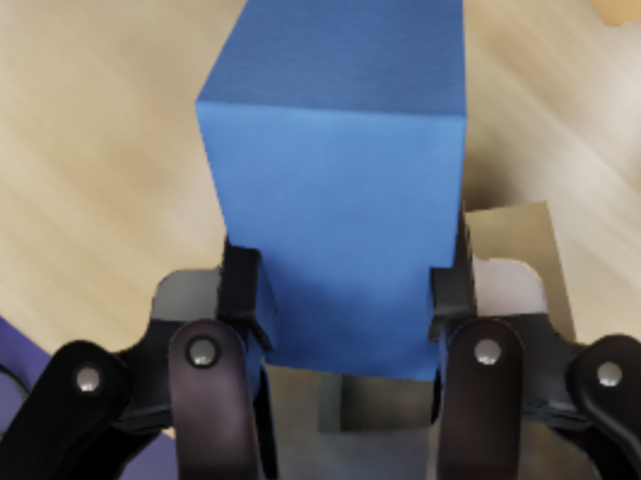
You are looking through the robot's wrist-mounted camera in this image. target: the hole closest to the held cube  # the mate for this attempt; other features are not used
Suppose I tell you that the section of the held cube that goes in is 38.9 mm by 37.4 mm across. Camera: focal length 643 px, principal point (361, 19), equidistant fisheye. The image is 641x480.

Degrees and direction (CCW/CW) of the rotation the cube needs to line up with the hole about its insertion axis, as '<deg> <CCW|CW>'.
6 CCW
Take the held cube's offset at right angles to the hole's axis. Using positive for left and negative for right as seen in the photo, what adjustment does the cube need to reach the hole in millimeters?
-5.9 mm
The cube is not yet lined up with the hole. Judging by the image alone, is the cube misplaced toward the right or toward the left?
Toward the left
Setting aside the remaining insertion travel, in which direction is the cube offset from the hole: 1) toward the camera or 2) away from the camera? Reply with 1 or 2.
2
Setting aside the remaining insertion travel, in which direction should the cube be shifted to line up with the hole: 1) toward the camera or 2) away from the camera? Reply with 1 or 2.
1
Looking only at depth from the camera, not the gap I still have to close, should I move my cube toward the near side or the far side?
Toward the near side.
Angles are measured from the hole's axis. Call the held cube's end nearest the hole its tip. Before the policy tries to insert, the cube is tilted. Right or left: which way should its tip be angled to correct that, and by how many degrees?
Right, 10 degrees
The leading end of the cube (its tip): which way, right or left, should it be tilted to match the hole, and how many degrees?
Right, 10°
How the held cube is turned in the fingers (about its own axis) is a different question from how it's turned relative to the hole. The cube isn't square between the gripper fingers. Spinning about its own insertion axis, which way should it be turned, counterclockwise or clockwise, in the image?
counterclockwise
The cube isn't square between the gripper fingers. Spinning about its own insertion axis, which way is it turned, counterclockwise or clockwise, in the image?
clockwise
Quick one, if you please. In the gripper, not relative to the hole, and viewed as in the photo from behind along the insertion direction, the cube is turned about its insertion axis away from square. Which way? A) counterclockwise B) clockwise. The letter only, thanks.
B
